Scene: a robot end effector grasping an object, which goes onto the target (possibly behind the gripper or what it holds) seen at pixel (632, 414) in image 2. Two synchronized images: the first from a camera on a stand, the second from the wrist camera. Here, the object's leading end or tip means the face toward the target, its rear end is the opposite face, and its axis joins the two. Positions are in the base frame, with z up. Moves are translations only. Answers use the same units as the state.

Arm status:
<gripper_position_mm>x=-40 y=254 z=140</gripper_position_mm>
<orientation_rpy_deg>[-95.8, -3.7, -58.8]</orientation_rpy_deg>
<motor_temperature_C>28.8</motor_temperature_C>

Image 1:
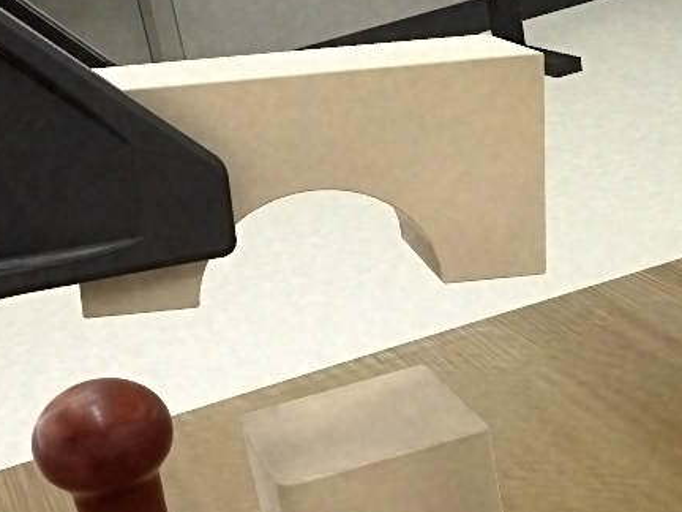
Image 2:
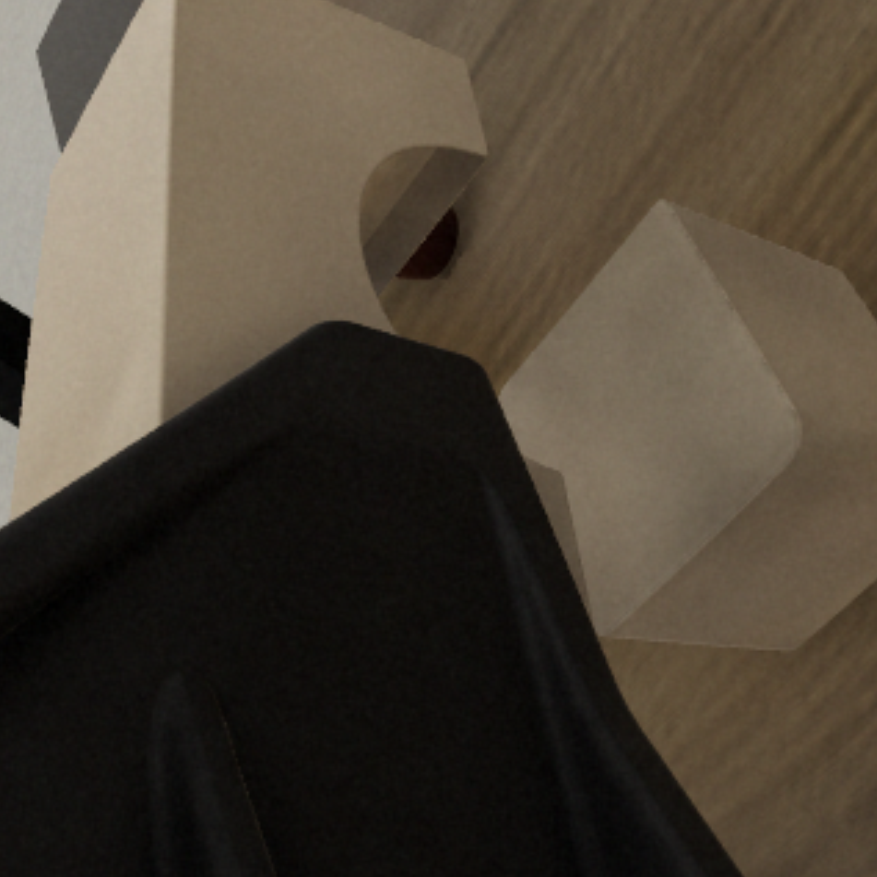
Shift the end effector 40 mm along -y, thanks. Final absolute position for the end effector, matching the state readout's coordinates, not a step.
x=-40 y=214 z=140
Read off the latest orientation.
[-95.8, -3.7, -58.8]
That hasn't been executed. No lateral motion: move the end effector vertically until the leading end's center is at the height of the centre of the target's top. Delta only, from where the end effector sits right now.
x=0 y=0 z=-23
